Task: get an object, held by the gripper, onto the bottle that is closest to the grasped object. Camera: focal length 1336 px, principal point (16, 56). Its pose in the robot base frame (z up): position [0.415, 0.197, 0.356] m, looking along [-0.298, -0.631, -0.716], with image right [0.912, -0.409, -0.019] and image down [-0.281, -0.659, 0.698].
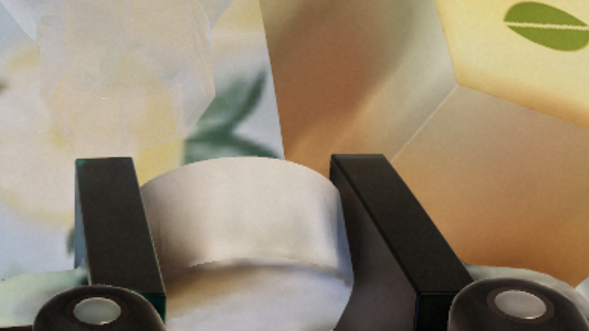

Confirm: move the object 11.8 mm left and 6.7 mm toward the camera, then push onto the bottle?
Not yet. Tilt the object's tail end 10.2 degrees toward the camera, pivoting on its leading end. Then make that move, and slide it straight on.
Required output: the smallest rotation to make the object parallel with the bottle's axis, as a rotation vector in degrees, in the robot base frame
[-10, 2, 0]
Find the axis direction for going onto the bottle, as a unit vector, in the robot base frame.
[0.00, 0.00, -1.00]
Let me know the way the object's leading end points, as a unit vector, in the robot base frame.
[0.04, 0.17, -0.98]
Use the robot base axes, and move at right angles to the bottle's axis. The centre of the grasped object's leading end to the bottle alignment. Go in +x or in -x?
-x
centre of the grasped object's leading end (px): (229, 210)
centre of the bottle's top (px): (126, 95)
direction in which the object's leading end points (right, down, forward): [-0.01, -0.81, 0.58]
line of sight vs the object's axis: 61.4 degrees
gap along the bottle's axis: 15.1 mm
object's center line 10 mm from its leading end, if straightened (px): (237, 274)
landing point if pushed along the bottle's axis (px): (218, 122)
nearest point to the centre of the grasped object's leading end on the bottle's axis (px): (131, 183)
